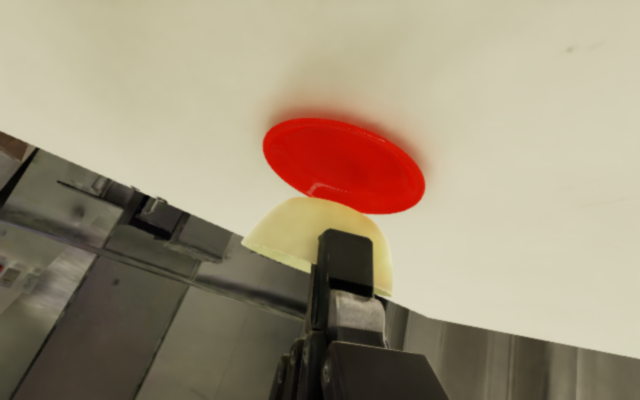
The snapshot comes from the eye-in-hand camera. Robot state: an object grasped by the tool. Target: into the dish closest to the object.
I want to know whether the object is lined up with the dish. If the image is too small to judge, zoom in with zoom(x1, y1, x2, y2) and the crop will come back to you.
zoom(190, 0, 550, 360)
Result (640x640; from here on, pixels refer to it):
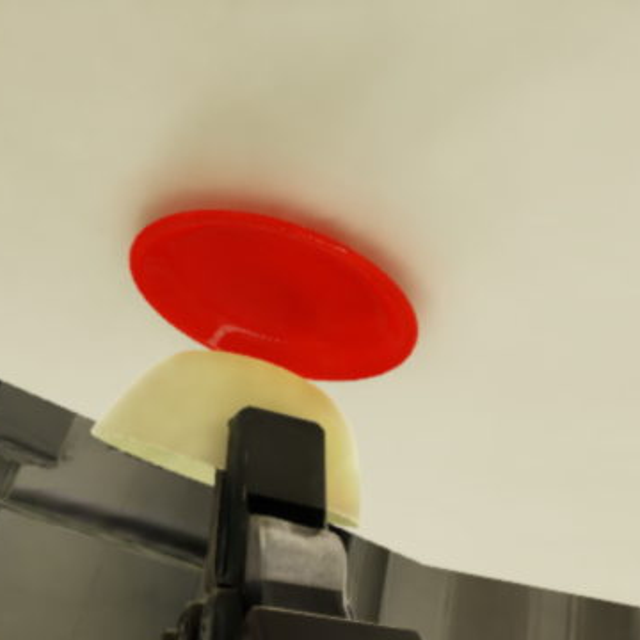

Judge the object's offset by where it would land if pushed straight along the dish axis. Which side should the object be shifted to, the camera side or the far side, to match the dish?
The far side, 4 mm.

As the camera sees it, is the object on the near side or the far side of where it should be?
the near side

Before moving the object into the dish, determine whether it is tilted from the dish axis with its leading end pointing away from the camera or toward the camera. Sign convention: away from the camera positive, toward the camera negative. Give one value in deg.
-5

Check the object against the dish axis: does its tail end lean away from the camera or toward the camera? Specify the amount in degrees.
Away, 5°

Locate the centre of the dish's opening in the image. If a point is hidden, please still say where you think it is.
[264, 311]

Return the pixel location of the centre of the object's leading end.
[259, 373]

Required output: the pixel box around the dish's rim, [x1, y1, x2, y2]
[140, 224, 400, 371]

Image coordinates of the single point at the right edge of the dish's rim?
[391, 353]

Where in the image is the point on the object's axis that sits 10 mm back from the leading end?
[249, 403]

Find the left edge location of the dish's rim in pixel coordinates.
[140, 271]

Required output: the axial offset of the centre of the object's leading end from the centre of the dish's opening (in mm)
23 mm

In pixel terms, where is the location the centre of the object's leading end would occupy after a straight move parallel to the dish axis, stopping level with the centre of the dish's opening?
[280, 311]

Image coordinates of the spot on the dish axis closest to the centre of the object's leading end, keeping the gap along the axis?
[243, 372]
